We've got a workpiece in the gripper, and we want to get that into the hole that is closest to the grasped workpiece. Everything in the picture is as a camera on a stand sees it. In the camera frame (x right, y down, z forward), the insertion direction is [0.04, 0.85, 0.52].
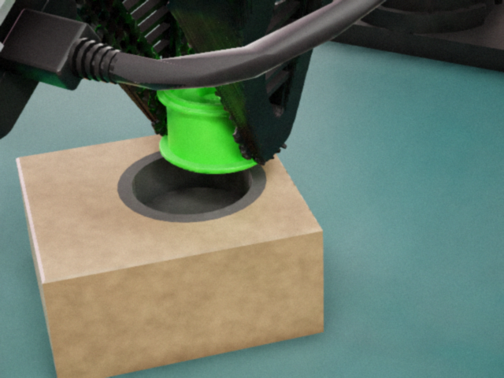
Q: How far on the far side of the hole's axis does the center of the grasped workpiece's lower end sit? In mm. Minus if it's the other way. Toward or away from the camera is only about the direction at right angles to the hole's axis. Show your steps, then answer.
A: Bottom at (216, 150), hole at (192, 181)
Gap along the axis ≈ 6.1 mm
Pushed straight in, it lands at (217, 167)
Its miss has a component of 12.3 px away from the camera
Scale that way ≈ 1.69 px/mm
Offset = 12.3 / 1.69 = 7.3 mm
Answer: +7.3
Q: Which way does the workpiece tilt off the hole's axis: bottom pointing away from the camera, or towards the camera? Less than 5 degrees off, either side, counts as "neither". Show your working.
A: Bottom at (216, 150)
20 mm back along its center line: (215, 89)
If it were straight, that would be at (213, 90)
The difference has a component of 1.4 px away from the camera
At about 1.52 px/mm, that's 1.4 / 1.52 = 0.9 mm
Its tail end leans asin(0.9 / 20) = 3° that way, so its bottom points towards the camera
Answer: neither
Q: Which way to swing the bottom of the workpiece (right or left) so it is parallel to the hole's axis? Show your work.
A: Bottom at (216, 150)
20 mm back along its center line: (215, 89)
If it were straight, that would be at (213, 90)
The difference has a component of 2.3 px right
At about 3.41 px/mm, that's 2.3 / 3.41 = 0.7 mm
Its tail end leans asin(0.7 / 20) = 2° that way, so its bottom points left
Answer: right
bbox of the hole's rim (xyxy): [131, 151, 252, 214]
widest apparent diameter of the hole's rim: 121 px
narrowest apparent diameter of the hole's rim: 62 px
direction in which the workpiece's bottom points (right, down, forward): [0.01, 0.88, 0.48]
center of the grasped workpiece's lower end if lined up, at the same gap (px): (190, 164)
